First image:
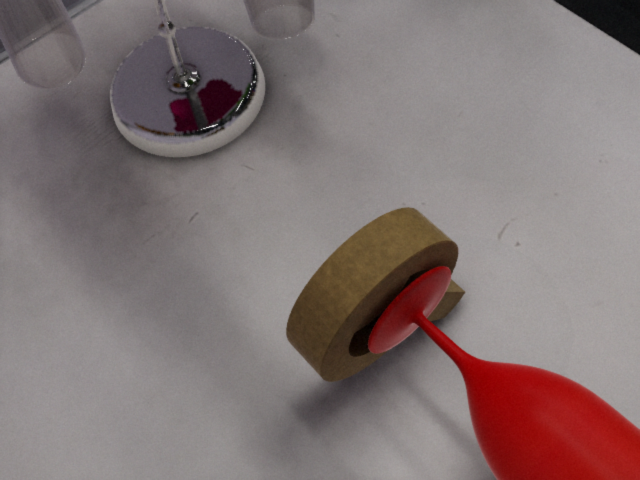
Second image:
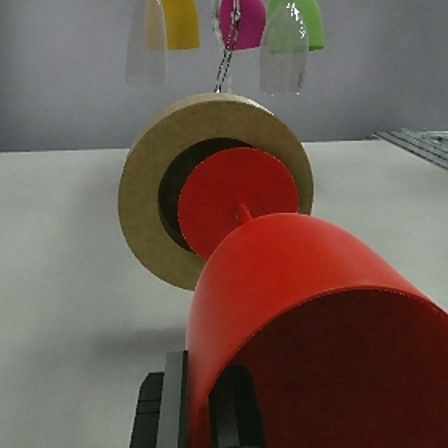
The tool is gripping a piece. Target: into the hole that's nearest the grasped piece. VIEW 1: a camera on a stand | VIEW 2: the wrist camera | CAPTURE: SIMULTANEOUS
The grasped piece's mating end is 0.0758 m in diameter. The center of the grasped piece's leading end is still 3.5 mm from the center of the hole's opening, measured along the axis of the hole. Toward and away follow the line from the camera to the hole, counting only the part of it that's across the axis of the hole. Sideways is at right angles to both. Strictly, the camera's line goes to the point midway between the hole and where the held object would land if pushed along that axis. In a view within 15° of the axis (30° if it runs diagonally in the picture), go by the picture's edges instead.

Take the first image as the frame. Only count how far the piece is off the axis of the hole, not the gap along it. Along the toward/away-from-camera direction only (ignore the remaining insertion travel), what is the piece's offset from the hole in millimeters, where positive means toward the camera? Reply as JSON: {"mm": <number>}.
{"mm": -8.3}
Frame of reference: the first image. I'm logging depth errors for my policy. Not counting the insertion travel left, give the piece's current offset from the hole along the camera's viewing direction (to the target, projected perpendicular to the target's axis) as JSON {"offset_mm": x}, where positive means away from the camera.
{"offset_mm": 8.3}
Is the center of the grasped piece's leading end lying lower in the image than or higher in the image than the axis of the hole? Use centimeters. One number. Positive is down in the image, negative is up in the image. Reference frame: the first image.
-0.99
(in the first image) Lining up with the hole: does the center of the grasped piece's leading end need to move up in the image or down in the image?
down
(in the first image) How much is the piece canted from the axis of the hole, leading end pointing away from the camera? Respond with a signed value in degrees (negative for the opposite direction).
1
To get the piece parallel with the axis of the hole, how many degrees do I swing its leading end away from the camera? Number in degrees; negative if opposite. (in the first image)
-1
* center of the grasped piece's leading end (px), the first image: [408, 309]
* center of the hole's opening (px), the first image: [392, 313]
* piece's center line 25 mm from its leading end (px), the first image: [436, 334]
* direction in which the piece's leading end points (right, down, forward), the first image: [-0.65, -0.62, 0.44]
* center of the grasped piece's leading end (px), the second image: [239, 206]
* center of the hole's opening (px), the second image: [219, 197]
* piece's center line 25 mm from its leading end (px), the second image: [246, 222]
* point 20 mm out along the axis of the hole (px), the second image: [223, 210]
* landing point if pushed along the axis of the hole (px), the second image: [238, 204]
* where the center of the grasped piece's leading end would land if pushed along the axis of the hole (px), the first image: [405, 305]
